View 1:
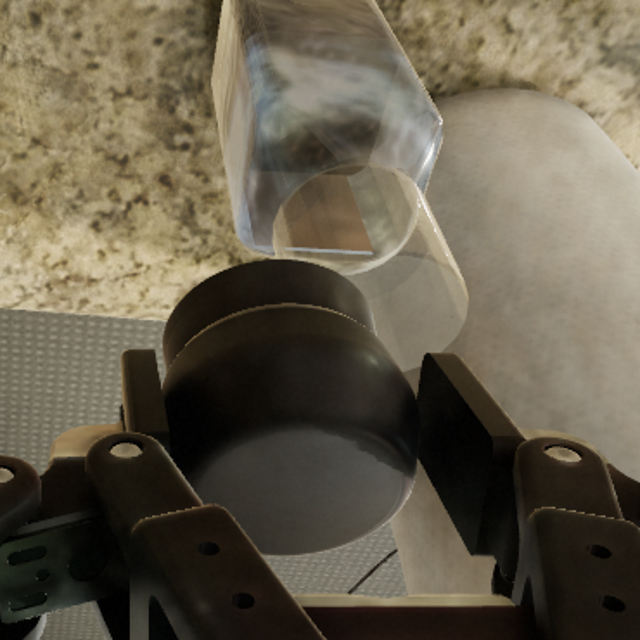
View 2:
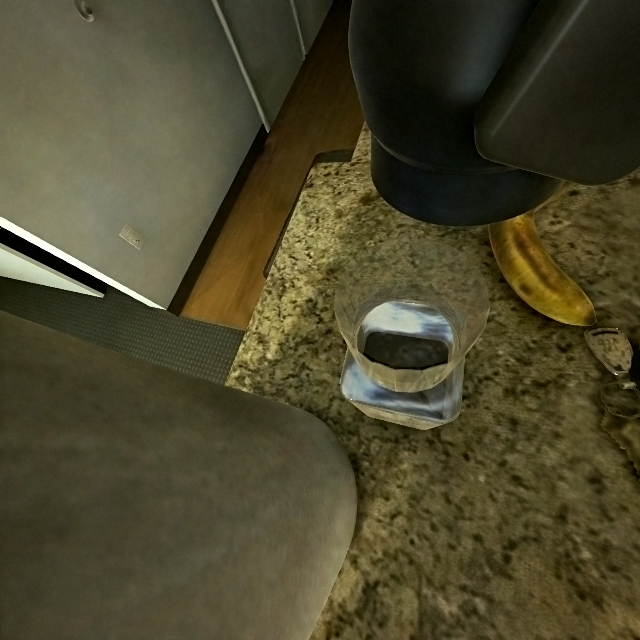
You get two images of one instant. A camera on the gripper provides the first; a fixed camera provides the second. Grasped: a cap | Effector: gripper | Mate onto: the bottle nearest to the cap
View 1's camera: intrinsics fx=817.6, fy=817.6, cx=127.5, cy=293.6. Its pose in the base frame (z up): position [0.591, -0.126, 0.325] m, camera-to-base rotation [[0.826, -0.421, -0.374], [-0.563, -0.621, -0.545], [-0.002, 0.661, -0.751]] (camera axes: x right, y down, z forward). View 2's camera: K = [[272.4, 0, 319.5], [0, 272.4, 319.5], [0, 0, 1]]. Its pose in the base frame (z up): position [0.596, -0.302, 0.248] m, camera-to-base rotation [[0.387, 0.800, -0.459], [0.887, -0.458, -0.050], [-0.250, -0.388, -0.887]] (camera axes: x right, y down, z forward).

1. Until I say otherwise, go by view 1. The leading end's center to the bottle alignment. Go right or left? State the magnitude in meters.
0.0268 m right
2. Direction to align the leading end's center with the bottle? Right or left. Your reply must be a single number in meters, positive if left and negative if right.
-0.0268
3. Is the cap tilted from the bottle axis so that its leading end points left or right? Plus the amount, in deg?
1° left
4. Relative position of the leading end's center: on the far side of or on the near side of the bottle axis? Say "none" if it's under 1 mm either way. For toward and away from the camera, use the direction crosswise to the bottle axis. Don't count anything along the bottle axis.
near side
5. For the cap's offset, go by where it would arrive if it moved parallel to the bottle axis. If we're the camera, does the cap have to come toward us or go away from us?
away from us
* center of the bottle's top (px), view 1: [380, 322]
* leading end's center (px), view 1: [267, 341]
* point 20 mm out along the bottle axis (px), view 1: [399, 380]
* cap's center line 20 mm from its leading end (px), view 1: [279, 407]
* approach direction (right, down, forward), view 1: [0.00, -0.66, 0.75]
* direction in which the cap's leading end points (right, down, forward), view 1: [0.00, -0.64, 0.77]
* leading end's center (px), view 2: [462, 154]
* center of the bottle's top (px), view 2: [405, 295]
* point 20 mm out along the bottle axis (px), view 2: [408, 254]
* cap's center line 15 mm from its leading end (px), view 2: [479, 89]
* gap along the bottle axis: 0.0187 m
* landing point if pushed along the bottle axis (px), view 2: [450, 208]
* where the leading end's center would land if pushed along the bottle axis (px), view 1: [257, 287]
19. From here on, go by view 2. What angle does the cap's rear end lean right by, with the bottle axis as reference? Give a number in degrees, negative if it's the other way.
1
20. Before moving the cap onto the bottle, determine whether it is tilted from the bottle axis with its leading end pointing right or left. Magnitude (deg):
1° left
